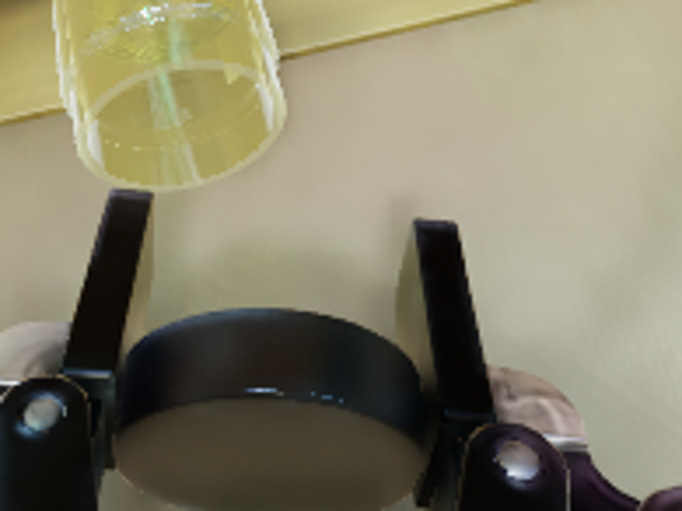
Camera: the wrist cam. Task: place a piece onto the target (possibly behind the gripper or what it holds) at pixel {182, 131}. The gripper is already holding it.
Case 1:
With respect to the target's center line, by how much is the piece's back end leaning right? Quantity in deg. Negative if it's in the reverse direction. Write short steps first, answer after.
Leading end at (268, 386)
10 mm back along its center line: (267, 454)
If it were straight, that would be at (285, 455)
The difference has a component of 17.2 px left
At about 7.13 px/mm, that's 17.2 / 7.13 = 2.4 mm
Its back end leans asin(2.4 / 10) = 14° that way, so its leading end points right
So: -14
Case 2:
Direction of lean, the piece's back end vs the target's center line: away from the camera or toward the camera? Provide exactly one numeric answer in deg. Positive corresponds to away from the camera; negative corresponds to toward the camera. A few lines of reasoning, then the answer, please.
If it were straight, the piece would be seen about 71° from end-on
It's seen about 64° from end-on
Its back end leans 71 - 64 = 7° toward the camera, so its leading end points away from the camera
So: -7
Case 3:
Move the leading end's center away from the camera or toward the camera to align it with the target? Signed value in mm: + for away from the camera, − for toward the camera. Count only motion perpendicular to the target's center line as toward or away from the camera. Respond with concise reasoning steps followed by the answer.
Leading end at (268, 386), target at (182, 131)
Gap along the axis ≈ 47.5 mm
Pushed straight on, it lands at (206, 132)
Its miss has a component of 6.8 px away from the camera
Scale that way ≈ 3.21 px/mm
Offset = 6.8 / 3.21 = 2.1 mm
So: -2.1
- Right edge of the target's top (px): (286, 107)
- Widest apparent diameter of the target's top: 213 px
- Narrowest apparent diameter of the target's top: 126 px
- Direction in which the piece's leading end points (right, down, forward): [0.06, -0.69, 0.72]
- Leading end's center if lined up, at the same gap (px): (239, 388)
